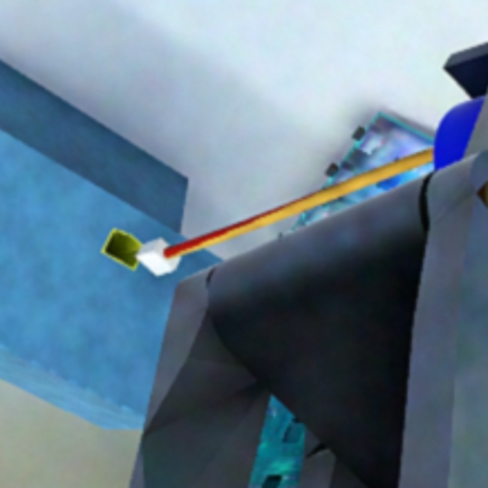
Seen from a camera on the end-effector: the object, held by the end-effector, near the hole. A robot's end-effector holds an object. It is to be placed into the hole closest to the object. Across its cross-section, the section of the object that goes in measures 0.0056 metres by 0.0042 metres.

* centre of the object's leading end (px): (149, 259)
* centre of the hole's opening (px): (124, 247)
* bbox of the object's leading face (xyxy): [134, 242, 164, 276]
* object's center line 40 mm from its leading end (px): (298, 221)
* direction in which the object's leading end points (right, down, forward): [-0.75, 0.19, 0.63]
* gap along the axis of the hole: 5.5 mm
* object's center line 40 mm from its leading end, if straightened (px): (259, 234)
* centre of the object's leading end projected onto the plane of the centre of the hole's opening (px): (136, 262)
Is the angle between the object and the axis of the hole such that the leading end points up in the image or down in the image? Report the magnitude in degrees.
down, 1°
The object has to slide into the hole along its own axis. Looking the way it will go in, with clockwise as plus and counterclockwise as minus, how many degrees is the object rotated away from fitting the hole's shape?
+10°
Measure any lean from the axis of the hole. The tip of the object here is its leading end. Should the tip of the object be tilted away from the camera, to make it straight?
Yes
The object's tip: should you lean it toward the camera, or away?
away
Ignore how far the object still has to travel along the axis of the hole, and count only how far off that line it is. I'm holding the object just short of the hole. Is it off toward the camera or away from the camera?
It's off away from the camera.
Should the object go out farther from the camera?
No
